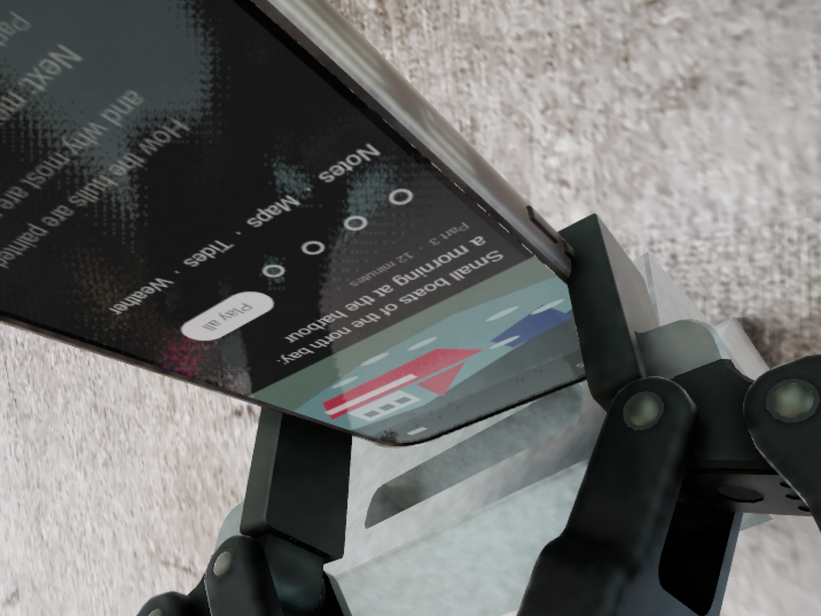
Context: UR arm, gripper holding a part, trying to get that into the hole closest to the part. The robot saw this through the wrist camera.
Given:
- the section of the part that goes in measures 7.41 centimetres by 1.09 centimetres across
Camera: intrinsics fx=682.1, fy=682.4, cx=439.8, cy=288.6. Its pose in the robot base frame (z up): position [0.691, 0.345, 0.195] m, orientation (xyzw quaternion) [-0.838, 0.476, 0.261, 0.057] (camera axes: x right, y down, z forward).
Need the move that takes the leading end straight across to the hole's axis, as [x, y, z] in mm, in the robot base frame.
[-23.0, 8.9, 3.6]

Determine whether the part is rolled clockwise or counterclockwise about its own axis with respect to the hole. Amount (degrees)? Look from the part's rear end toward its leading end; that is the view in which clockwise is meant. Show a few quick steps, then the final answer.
Across its leading end, its midline runs from (417, 430) to (630, 345)
Matched to the hole, that would run from (417, 431) to (630, 344)
So it's rolled about 0°
So: 0°

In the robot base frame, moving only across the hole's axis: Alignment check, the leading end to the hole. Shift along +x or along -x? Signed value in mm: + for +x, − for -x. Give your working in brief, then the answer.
Move down in the image ≈ 22.0 mm, along [-0.85, 0.06, 0.52]
Move farther from the camera ≈ 11.7 mm, along [-0.37, 0.64, -0.67]
x: 22.0 × -0.85 + 11.7 × -0.37 = -23.0 mm
So: -23.0

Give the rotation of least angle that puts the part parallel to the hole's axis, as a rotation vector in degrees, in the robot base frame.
[-28, 8, 8]

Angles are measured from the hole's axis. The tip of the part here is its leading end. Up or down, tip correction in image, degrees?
Down 9°

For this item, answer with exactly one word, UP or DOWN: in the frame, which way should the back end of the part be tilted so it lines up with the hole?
UP

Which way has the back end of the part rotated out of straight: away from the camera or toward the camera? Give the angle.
Toward the camera, 29°

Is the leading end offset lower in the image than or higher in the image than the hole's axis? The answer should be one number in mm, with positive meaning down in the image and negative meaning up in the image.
-22.0

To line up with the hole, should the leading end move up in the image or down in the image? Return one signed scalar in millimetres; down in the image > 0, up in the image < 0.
+22.0

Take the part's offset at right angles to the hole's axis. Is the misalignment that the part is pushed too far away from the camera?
No

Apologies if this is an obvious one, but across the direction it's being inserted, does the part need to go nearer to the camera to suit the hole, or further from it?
further
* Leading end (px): (516, 391)
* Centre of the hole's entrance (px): (463, 459)
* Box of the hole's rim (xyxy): [361, 375, 583, 531]
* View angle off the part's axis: 32°
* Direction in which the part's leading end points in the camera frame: [0.56, 0.37, 0.74]
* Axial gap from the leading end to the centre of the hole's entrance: 7.8 mm
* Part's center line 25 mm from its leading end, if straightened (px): (447, 328)
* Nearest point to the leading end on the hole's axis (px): (443, 442)
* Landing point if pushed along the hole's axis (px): (536, 409)
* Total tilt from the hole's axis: 30°
